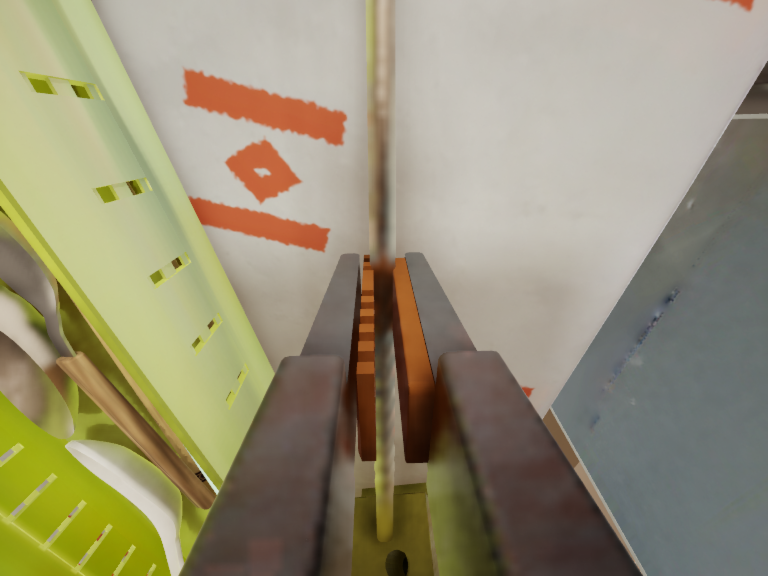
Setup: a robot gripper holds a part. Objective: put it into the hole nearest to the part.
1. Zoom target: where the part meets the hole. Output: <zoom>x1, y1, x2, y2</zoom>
<zoom>320, 446, 450, 576</zoom>
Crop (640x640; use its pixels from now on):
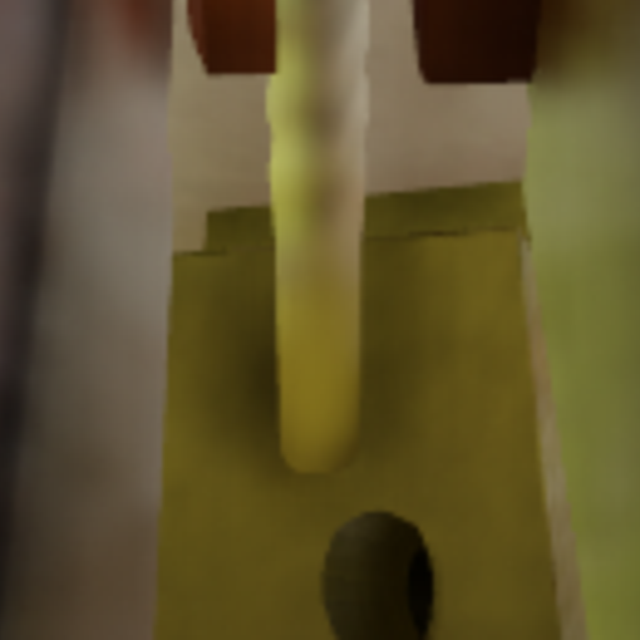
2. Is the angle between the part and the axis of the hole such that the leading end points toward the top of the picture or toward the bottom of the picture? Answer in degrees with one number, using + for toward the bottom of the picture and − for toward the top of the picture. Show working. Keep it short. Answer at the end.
Leading end at [319, 434]
30 mm back along its center line: [318, 138]
If it were straight, that would be at [209, 384]
The difference has a component of 250.8 px toward the top of the picture
At about 21.38 px/mm, that's 250.8 / 21.38 = 11.7 mm
Its rear end leans asin(11.7 / 30) = 23° that way, so its leading end points toward the bottom of the picture
Answer: 23
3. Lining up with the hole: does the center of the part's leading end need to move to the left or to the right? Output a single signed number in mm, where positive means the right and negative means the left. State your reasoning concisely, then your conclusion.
Leading end at [319, 434], hole at [379, 584]
Gap along the axis ≈ 3.3 mm
Pushed straight in, it lands at [329, 439]
Its miss has a component of 48.2 px to the left
Scale that way ≈ 14.82 px/mm
Offset = 48.2 / 14.82 = 3.3 mm
Answer: 3.3
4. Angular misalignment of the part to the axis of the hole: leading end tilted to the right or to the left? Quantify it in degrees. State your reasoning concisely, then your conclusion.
Leading end at [319, 434]
30 mm back along its center line: [318, 138]
If it were straight, that would be at [209, 384]
The difference has a component of 92.9 px to the right
At about 17.59 px/mm, that's 92.9 / 17.59 = 5.3 mm
Its rear end leans asin(5.3 / 30) = 10° that way, so its leading end points to the left
Answer: Left, 10°
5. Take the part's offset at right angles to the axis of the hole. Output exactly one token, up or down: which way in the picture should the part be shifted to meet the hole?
down
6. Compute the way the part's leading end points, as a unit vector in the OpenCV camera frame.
[0.00, 0.91, 0.42]
